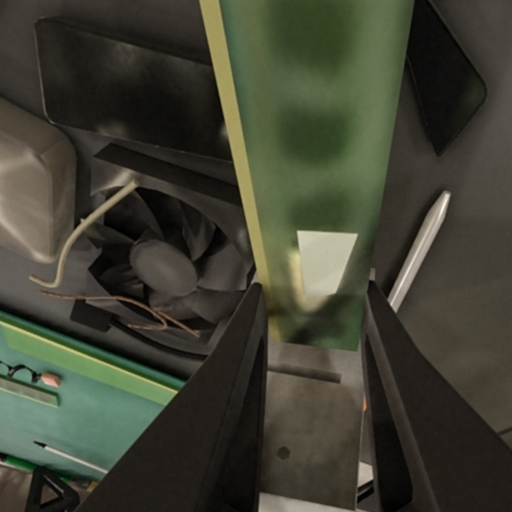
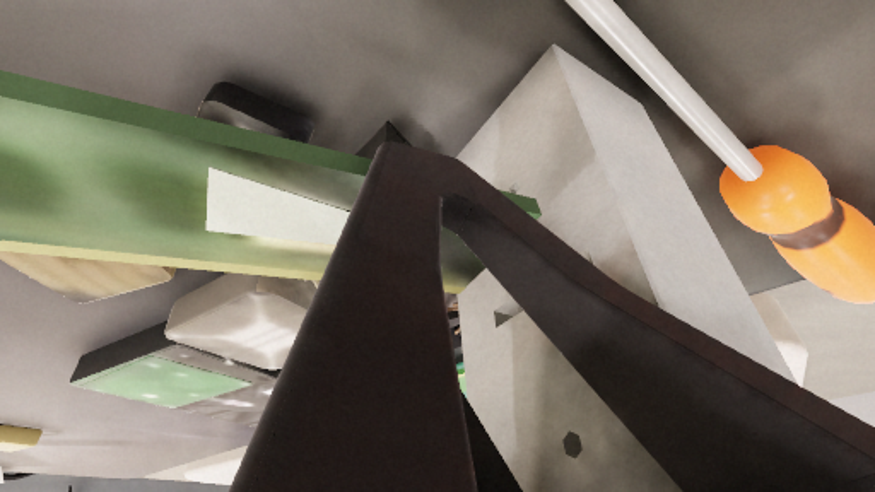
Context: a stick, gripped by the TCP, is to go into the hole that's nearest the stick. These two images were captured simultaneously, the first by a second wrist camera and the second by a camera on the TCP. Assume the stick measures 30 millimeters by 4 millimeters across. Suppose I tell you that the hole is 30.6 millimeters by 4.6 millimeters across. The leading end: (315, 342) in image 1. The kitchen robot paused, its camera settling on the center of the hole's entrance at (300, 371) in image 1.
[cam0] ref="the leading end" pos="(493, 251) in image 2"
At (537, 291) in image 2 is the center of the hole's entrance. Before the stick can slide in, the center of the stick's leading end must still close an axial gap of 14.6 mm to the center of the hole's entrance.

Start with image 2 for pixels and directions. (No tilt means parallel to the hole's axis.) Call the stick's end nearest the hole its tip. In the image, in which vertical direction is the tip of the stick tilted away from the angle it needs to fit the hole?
Up
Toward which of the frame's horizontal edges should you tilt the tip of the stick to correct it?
Toward the bottom edge
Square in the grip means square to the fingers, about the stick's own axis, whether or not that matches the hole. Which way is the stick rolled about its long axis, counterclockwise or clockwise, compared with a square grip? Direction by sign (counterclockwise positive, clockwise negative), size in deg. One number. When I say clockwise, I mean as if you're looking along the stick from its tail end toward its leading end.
-10
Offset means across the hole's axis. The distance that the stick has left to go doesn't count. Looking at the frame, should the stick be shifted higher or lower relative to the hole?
Lower
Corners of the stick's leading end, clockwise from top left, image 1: (274, 332), (358, 342), (357, 352), (272, 341)
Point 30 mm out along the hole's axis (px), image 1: (306, 320)
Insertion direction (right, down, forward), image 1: [-0.07, 0.62, 0.78]
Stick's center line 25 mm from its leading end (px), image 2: (380, 233)
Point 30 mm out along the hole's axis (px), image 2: (421, 255)
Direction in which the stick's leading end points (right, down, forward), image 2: [0.88, 0.13, 0.46]
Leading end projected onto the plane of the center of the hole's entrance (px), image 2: (545, 268)
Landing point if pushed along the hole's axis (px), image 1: (311, 364)
